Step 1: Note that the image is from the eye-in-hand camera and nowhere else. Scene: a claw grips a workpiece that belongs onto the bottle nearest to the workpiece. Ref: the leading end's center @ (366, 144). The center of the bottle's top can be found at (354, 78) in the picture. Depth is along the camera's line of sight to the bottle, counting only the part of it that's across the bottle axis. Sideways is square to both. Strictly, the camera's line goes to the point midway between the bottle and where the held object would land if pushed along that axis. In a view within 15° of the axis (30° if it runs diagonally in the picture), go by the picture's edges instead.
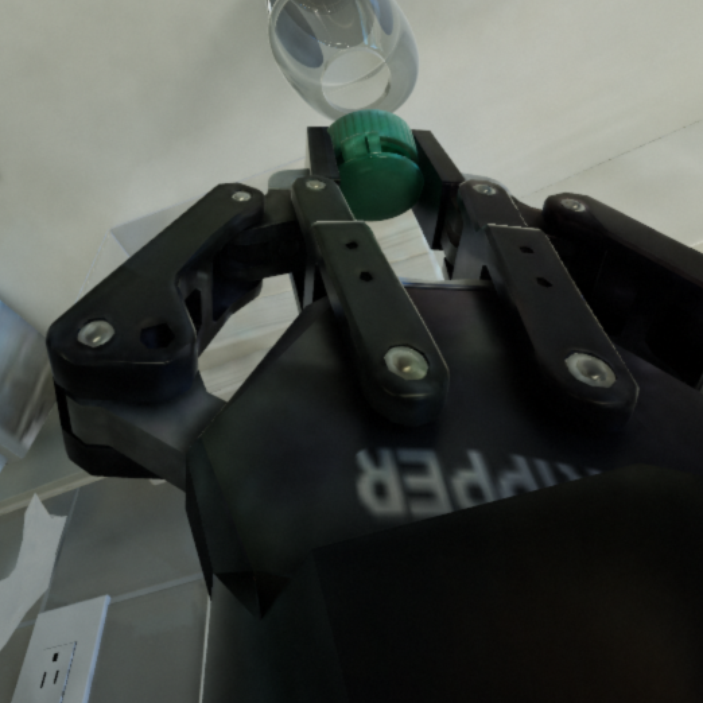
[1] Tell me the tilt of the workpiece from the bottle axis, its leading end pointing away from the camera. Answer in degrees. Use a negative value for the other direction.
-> -10

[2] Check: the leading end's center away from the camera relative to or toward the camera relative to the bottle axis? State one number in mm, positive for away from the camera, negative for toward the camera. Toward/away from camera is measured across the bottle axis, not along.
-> 15.1

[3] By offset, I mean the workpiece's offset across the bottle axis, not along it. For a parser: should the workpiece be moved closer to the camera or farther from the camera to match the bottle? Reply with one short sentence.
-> It should be moved closer to the camera.

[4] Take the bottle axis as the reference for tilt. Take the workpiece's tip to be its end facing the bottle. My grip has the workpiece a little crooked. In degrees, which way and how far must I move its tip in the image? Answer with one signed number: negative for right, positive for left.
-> 5°

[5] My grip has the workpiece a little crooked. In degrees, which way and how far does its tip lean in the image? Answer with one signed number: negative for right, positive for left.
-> -5°

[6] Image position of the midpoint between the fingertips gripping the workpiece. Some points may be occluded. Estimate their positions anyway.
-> (363, 155)

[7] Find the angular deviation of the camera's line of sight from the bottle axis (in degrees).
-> 25

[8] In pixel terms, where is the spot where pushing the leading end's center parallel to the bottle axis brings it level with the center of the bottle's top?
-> (357, 117)
